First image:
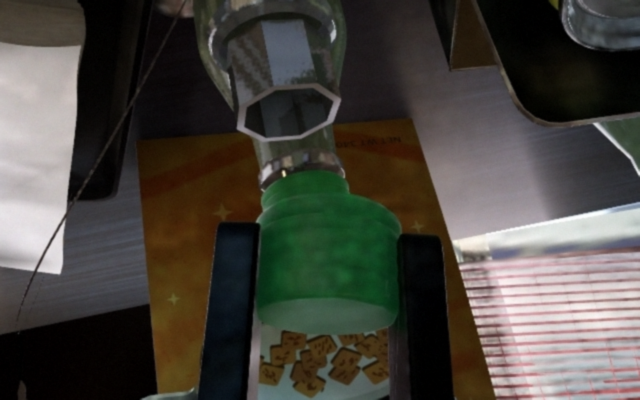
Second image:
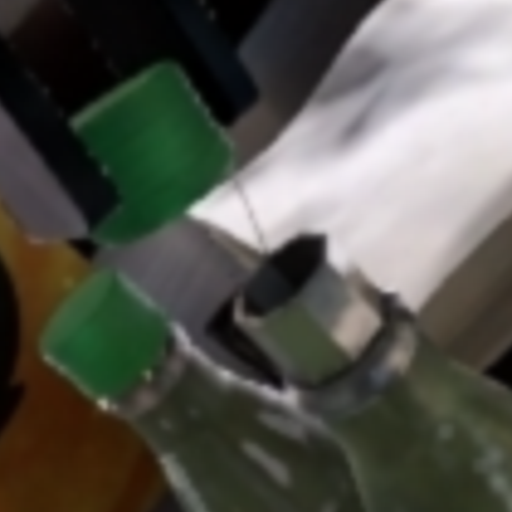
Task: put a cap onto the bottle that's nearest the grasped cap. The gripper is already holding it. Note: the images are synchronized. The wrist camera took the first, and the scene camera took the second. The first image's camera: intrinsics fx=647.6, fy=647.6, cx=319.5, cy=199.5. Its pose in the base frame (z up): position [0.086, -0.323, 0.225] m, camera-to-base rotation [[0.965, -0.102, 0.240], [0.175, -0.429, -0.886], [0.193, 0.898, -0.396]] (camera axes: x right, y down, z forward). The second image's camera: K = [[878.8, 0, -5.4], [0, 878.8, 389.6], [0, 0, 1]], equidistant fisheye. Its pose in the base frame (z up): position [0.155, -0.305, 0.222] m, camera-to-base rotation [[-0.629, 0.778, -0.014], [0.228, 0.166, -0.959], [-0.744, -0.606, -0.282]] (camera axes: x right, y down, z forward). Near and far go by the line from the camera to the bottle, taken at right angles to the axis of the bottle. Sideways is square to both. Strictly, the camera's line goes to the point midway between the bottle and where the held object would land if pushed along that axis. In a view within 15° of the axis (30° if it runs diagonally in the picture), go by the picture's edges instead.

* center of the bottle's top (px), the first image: [288, 114]
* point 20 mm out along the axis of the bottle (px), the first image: [308, 210]
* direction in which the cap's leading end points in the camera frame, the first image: [0.03, -0.90, 0.43]
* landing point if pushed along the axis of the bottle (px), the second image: [260, 294]
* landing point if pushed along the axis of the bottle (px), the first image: [306, 118]
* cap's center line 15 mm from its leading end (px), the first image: [326, 300]

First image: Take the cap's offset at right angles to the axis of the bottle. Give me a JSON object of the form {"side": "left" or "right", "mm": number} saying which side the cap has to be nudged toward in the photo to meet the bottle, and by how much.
{"side": "left", "mm": 3.1}

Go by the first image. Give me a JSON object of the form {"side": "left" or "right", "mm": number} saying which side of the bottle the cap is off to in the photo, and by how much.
{"side": "right", "mm": 3.1}

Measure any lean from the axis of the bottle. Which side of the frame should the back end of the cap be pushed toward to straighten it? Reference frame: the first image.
Right

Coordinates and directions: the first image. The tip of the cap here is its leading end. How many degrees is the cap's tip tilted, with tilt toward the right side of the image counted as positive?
12.4°
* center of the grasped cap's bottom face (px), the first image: [328, 219]
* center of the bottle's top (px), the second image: [280, 277]
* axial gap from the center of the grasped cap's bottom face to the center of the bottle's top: 21.4 mm
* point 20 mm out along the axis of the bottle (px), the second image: [196, 190]

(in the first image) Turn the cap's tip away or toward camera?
toward

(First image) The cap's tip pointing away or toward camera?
away
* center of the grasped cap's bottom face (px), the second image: [169, 203]

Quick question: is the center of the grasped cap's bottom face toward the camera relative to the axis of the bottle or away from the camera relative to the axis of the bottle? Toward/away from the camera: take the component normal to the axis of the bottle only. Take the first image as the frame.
away

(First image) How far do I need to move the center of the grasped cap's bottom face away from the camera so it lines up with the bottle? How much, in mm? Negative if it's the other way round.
-2.9

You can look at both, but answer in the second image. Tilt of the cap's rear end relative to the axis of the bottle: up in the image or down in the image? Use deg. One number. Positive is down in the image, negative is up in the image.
-11.9

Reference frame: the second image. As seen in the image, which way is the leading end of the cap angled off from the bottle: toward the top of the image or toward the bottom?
bottom
